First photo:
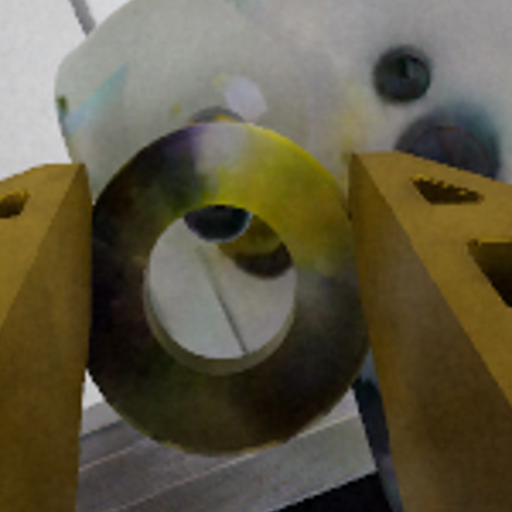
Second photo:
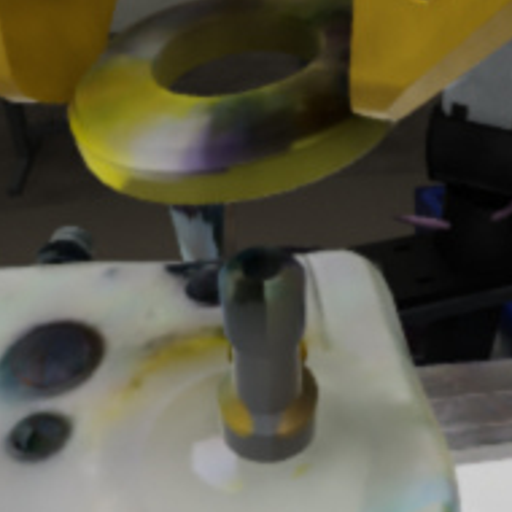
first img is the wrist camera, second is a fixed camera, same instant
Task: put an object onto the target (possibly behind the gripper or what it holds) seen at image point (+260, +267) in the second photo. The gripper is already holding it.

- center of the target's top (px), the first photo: [216, 207]
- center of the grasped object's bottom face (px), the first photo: [217, 275]
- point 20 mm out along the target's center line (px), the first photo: [215, 264]
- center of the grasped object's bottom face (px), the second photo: [246, 94]
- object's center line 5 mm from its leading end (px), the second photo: [239, 55]
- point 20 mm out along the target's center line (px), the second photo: [251, 123]
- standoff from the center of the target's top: 23.5 mm
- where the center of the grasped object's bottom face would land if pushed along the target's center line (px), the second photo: [257, 267]
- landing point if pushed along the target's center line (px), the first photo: [218, 206]
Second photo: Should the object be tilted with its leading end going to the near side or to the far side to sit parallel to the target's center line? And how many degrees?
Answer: near side, 10°
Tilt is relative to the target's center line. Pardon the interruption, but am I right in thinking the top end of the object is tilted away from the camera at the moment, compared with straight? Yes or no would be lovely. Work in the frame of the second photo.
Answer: No
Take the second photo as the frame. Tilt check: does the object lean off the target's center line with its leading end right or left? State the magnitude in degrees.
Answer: right, 4°
